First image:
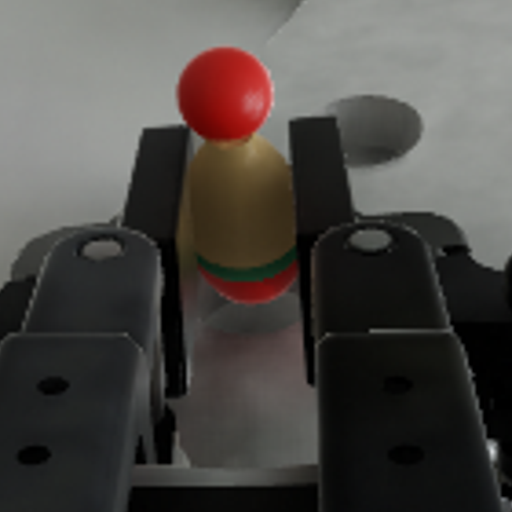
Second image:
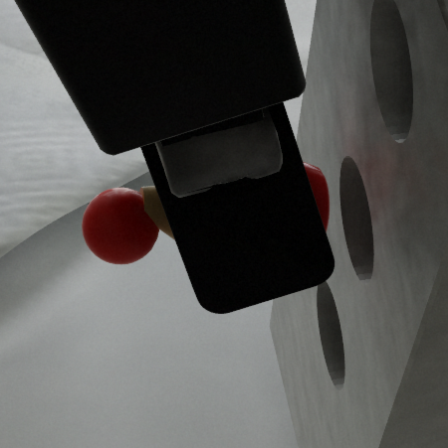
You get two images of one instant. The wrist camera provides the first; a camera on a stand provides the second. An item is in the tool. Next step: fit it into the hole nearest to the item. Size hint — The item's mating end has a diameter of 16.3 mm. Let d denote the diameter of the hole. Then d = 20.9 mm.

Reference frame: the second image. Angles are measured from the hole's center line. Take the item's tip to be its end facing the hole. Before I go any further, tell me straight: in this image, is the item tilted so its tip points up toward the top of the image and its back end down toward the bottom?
No
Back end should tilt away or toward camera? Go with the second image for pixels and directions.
away
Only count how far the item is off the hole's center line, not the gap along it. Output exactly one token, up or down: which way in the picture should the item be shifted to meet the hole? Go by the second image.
down
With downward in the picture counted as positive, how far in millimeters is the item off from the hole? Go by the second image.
-3 mm
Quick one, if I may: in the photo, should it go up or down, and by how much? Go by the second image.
Down, 3 mm
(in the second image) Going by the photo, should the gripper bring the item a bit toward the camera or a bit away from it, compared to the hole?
A bit away from the camera, 2 mm.
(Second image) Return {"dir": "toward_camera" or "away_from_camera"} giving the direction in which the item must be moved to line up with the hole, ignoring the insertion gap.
{"dir": "away_from_camera"}
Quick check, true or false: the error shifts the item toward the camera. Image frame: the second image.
True
